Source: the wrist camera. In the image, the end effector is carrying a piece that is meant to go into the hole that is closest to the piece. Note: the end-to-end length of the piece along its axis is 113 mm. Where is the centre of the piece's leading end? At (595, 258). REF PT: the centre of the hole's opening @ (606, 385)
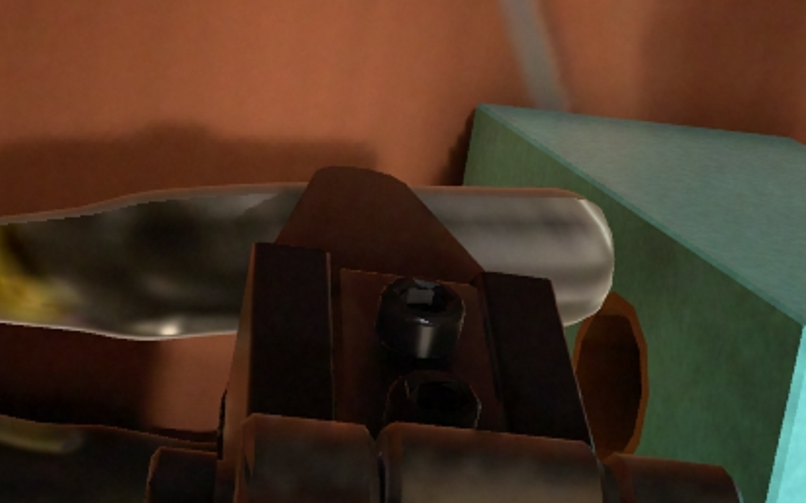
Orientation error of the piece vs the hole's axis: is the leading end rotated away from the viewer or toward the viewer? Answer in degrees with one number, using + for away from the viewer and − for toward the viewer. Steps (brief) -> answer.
Leading end at (595, 258)
50 mm back along its center line: (35, 252)
If it were straight, that would be at (35, 214)
The difference has a component of 1.9 px toward the viewer
At about 1.58 px/mm, that's 1.9 / 1.58 = 1.2 mm
Its tail end leans asin(1.2 / 50) = 1° that way, so its leading end points away from the viewer
Answer: 1

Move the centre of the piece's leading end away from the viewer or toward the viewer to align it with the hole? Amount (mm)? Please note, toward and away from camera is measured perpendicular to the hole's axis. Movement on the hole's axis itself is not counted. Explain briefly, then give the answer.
Leading end at (595, 258), hole at (606, 385)
Gap along the axis ≈ 7.1 mm
Pushed straight in, it lands at (664, 264)
Its miss has a component of 51.0 px toward the viewer
Scale that way ≈ 4.7 px/mm
Offset = 51.0 / 4.7 = 10.9 mm
Answer: Away, 10.9 mm

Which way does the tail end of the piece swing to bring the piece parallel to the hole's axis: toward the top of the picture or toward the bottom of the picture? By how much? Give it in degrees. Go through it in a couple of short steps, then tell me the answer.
Leading end at (595, 258)
50 mm back along its center line: (35, 252)
If it were straight, that would be at (35, 214)
The difference has a component of 38.2 px toward the bottom of the picture
At about 12.48 px/mm, that's 38.2 / 12.48 = 3.1 mm
Its tail end leans asin(3.1 / 50) = 4° that way, so its leading end points toward the top of the picture
Answer: Up, 4°

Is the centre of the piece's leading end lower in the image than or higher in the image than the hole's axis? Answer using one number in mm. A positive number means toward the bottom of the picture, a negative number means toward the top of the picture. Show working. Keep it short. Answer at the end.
Leading end at (595, 258), hole at (606, 385)
Gap along the axis ≈ 7.1 mm
Pushed straight in, it lands at (664, 264)
Its miss has a component of 124.5 px toward the top of the picture
Scale that way ≈ 10.58 px/mm
Offset = 124.5 / 10.58 = 11.8 mm
Answer: -11.8

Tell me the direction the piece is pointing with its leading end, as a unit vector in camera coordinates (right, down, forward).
[0.92, 0.04, 0.39]

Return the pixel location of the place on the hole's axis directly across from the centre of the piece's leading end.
(540, 381)
